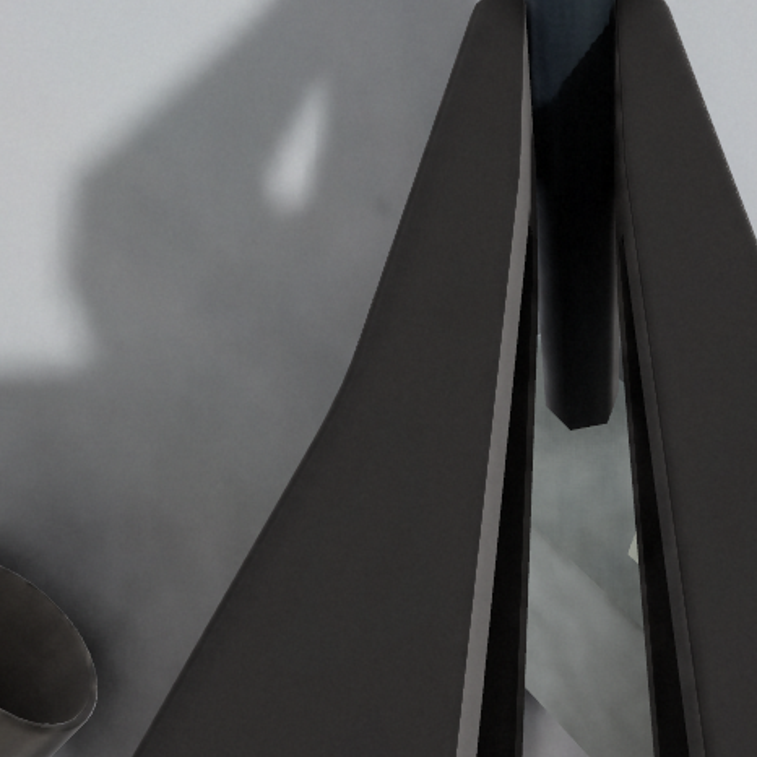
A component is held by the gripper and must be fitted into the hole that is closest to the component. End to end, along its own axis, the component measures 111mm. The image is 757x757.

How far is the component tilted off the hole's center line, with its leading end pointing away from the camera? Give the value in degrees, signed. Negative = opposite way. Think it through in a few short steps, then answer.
If it were straight, the component would be seen about 44° from end-on
It's seen about 31° from end-on
Its tail end leans 44 - 31 = 13° toward the camera, so its leading end points away from the camera
Answer: +13
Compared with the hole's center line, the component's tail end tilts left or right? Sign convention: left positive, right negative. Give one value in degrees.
-1
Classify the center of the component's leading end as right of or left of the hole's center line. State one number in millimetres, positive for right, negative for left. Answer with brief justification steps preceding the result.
Leading end at (582, 399), hole at (671, 545)
Gap along the axis ≈ 8.8 mm
Pushed straight in, it lands at (584, 458)
Its miss has a component of 85.4 px left
Scale that way ≈ 9.8 px/mm
Offset = 85.4 / 9.8 = 8.7 mm
Answer: -8.7
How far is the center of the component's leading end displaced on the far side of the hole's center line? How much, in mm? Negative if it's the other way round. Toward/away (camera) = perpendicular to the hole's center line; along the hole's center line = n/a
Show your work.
Leading end at (582, 399), hole at (671, 545)
Gap along the axis ≈ 8.8 mm
Pushed straight in, it lands at (584, 458)
Its miss has a component of 87.4 px away from the camera
Scale that way ≈ 7.89 px/mm
Offset = 87.4 / 7.89 = 11.1 mm
Answer: +11.1
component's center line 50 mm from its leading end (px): (572, 37)
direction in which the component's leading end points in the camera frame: [0.02, 0.67, 0.74]
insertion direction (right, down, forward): [0.03, 0.82, 0.57]
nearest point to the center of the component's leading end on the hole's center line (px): (672, 486)
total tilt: 13 deg
